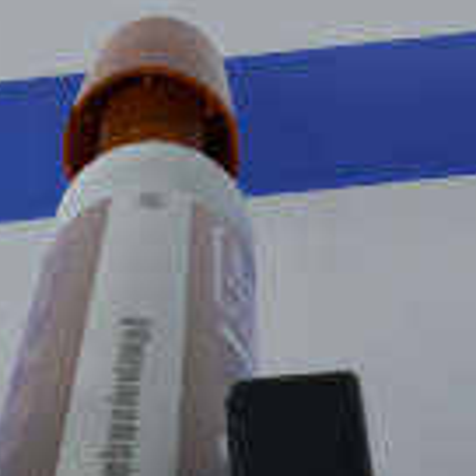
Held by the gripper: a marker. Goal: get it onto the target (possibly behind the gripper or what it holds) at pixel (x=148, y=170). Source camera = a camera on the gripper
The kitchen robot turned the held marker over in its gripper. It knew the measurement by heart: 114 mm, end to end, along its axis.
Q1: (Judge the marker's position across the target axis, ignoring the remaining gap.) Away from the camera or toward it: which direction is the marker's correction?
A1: Away from the camera.
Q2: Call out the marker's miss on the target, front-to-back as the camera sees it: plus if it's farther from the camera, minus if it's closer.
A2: -3.8 mm
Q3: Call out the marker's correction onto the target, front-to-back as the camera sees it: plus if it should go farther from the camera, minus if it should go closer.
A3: +3.8 mm
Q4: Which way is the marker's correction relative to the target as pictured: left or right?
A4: Left
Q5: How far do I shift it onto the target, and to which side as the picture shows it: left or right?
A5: 1.2 mm to the left
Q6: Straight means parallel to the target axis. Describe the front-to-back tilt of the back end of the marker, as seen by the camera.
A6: Leaning toward the camera
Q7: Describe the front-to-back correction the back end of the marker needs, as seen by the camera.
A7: Leaning away from the camera
